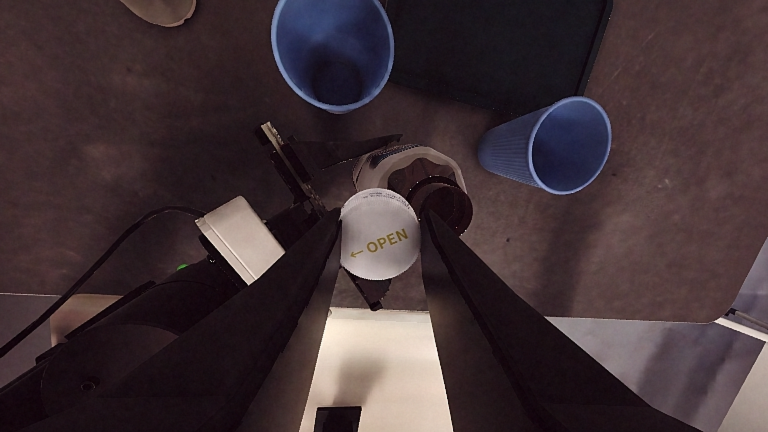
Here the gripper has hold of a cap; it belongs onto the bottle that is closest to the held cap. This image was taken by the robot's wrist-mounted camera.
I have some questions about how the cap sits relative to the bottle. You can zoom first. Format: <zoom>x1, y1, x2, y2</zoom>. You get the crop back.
<zoom>220, 100, 550, 430</zoom>
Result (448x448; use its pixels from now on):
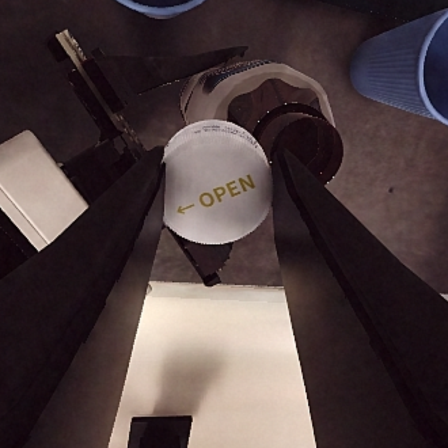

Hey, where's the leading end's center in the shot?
(213, 170)

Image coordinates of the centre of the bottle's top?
(307, 155)

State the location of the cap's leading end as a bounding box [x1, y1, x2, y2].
[160, 119, 265, 216]

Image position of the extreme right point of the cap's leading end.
(265, 170)

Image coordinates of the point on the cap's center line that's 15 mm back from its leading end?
(213, 194)

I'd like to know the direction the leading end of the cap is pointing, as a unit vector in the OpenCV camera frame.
[-0.03, -0.36, 0.93]

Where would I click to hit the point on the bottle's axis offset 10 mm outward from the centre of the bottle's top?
(321, 163)

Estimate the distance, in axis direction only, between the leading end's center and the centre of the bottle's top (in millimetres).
6.0 mm

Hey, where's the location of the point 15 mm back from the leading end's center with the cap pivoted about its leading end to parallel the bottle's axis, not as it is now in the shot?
(221, 187)

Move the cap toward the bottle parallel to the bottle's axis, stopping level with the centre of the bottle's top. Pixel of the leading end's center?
(210, 165)

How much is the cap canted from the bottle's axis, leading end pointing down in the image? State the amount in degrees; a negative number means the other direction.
-7

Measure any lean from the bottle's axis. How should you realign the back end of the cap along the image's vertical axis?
Tilt it up

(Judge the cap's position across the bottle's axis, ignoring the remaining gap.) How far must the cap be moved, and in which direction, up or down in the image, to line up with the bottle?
1.7 mm up

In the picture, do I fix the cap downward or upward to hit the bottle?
Fix it upward in the picture.

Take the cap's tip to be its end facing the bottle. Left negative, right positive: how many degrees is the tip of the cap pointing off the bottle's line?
8°

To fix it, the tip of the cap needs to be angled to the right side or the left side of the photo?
It needs to be angled to the left side.

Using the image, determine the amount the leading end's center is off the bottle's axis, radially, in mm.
30.9 mm

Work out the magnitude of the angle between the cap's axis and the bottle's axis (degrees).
11 degrees
